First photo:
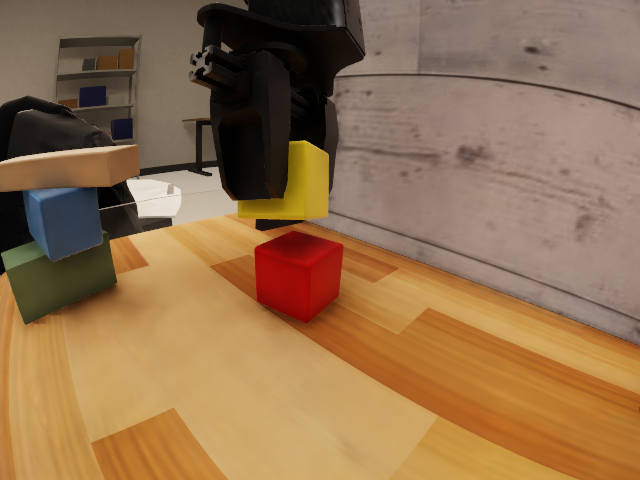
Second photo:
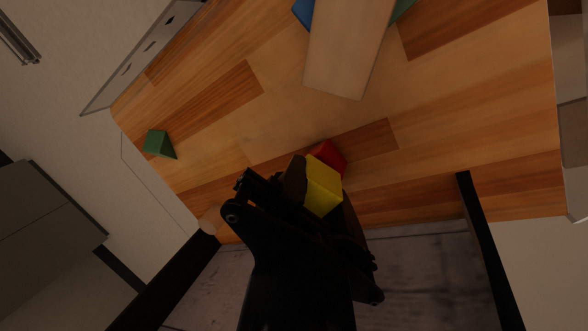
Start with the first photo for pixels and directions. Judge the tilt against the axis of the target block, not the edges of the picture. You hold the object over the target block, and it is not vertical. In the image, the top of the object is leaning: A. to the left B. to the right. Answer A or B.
A
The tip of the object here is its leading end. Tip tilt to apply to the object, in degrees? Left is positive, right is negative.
+2°
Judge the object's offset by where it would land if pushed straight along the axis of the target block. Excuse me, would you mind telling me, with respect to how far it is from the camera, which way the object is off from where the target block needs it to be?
Too near the camera
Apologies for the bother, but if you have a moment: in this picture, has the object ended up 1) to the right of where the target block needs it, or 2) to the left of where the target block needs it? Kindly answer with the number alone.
2
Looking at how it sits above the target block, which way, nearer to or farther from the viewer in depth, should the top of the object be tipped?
Toward the viewer
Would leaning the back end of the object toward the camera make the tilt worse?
No
